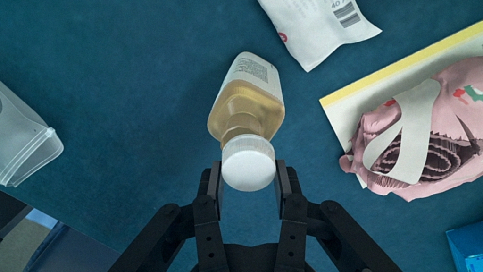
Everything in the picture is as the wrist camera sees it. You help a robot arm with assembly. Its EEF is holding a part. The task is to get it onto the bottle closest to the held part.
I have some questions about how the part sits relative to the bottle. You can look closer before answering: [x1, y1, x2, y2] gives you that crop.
[210, 110, 310, 210]
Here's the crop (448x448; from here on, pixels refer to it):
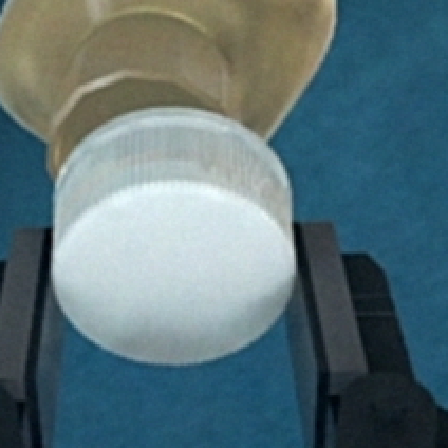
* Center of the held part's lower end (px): [171, 204]
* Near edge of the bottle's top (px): [151, 69]
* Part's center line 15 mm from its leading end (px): [173, 266]
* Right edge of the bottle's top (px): [240, 167]
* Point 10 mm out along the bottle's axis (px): [138, 189]
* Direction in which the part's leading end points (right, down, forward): [0.01, -0.56, 0.83]
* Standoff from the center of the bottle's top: 7.6 mm
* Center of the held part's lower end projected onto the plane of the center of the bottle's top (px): [173, 179]

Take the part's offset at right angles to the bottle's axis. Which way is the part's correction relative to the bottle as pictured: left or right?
Left

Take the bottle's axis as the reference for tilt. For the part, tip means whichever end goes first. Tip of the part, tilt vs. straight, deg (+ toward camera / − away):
5.0°

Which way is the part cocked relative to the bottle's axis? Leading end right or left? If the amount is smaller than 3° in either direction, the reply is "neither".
Left

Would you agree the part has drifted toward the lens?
No

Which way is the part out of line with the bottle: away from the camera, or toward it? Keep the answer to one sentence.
It is out of line away from the camera.
